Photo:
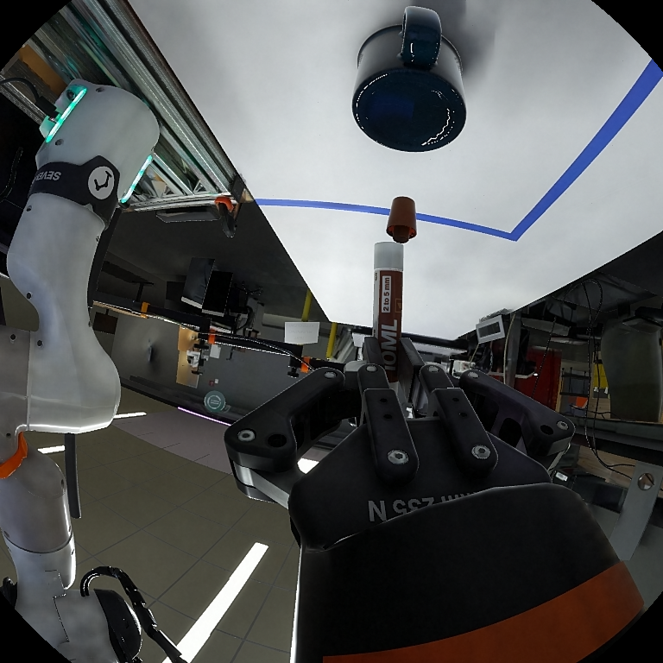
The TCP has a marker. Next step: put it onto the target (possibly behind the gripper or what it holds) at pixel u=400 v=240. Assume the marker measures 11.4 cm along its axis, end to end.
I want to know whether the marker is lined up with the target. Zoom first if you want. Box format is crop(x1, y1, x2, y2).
crop(340, 210, 450, 320)
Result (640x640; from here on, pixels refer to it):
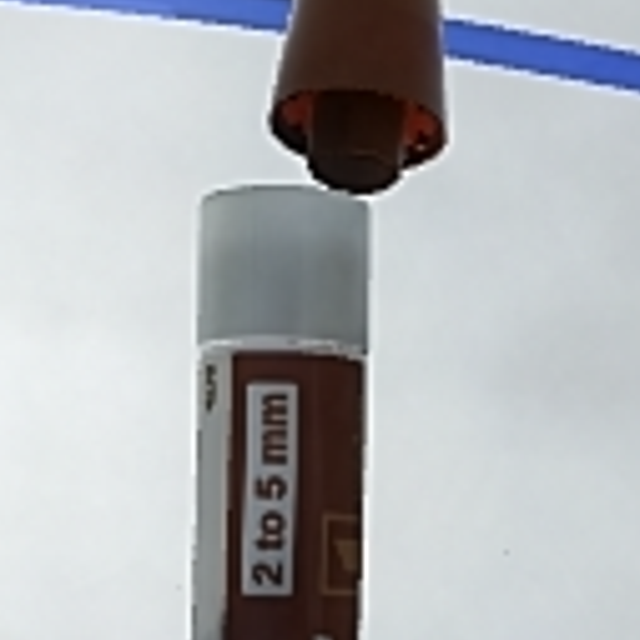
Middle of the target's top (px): [353, 176]
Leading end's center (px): [284, 203]
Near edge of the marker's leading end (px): [287, 183]
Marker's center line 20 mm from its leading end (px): [282, 392]
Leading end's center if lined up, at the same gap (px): [349, 209]
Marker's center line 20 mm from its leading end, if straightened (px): [263, 380]
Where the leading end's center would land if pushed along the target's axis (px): [288, 170]
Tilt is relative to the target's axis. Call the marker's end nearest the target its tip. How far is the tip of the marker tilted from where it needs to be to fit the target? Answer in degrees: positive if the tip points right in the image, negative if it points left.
-6°
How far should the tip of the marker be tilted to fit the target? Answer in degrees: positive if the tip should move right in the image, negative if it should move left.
+6°
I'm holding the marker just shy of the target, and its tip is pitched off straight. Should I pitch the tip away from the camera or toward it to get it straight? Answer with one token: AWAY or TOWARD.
AWAY
